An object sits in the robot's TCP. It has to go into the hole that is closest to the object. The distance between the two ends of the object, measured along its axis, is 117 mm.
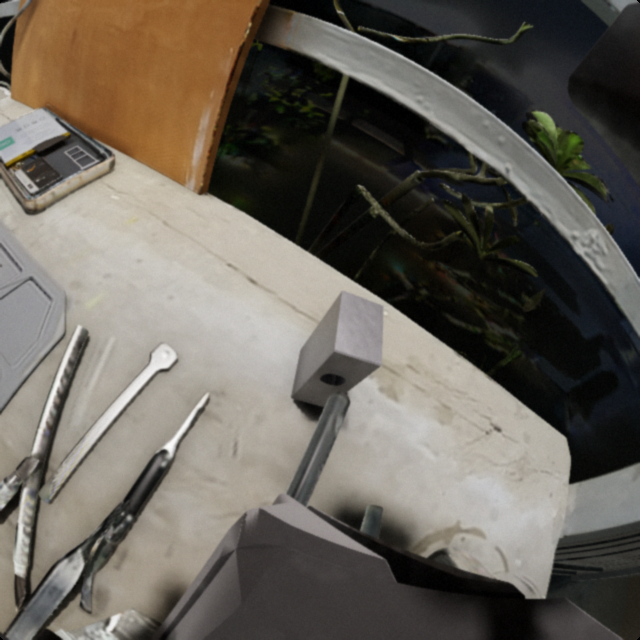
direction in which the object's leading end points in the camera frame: [0.38, -0.73, 0.57]
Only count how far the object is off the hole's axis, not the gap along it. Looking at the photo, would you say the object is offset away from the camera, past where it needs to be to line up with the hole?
Yes
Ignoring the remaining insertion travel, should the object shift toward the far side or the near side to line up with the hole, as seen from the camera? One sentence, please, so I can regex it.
It should shift toward the near side.
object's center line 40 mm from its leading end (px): [302, 484]
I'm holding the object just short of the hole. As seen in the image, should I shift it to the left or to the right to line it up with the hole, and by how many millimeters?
To the left, 4.4 mm
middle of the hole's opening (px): [332, 379]
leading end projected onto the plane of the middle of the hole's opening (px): [342, 385]
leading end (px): [341, 395]
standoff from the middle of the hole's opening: 4.4 mm
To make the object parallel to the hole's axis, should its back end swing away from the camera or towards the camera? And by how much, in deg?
away, 1.2°
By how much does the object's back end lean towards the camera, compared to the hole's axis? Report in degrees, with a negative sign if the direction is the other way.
1.2
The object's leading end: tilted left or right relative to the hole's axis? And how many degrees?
right, 14.4°
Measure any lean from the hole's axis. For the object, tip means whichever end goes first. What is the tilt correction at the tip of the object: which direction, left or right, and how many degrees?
Left, 14.4°
